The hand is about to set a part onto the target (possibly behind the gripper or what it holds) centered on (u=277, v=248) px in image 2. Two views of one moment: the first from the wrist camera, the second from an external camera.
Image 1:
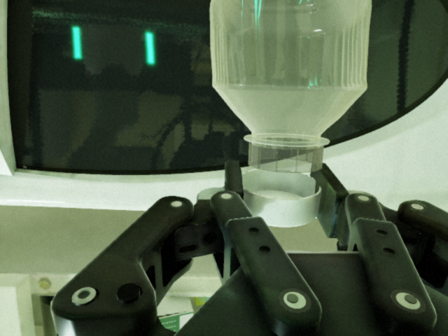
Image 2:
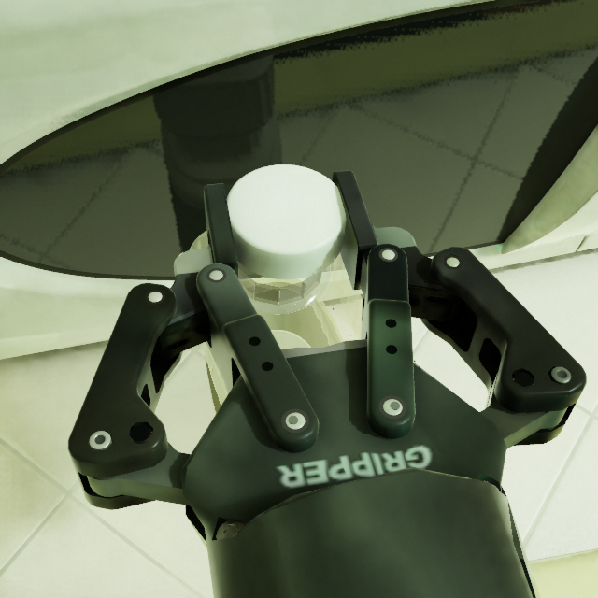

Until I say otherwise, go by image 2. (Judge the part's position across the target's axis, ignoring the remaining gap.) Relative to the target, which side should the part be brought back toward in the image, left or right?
Left
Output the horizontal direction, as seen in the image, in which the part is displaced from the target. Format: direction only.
right
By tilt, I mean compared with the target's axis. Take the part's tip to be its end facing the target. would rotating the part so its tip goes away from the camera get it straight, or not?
yes
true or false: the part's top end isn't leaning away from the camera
false
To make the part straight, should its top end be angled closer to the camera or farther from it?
It should be angled closer to the camera.
